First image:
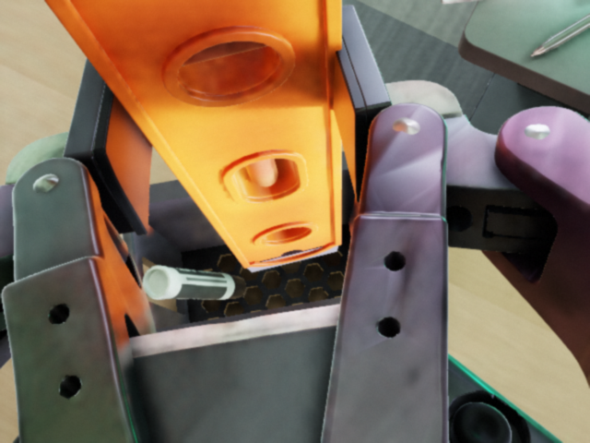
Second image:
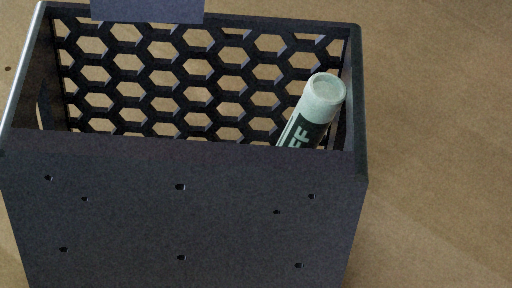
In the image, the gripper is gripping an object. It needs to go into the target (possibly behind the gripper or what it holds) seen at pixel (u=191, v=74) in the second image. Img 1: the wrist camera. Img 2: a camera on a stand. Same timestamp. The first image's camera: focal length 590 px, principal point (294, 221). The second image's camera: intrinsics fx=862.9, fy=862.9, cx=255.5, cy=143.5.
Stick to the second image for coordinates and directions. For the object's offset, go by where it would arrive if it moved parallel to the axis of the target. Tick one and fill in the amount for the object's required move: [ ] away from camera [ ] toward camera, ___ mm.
Toward camera, 12.6 mm

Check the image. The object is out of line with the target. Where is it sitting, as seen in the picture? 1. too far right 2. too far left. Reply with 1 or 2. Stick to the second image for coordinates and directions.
2

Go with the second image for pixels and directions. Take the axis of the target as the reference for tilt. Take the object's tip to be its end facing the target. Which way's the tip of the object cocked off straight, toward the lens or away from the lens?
Away

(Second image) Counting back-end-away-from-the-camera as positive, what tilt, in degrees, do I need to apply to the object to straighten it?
2 degrees
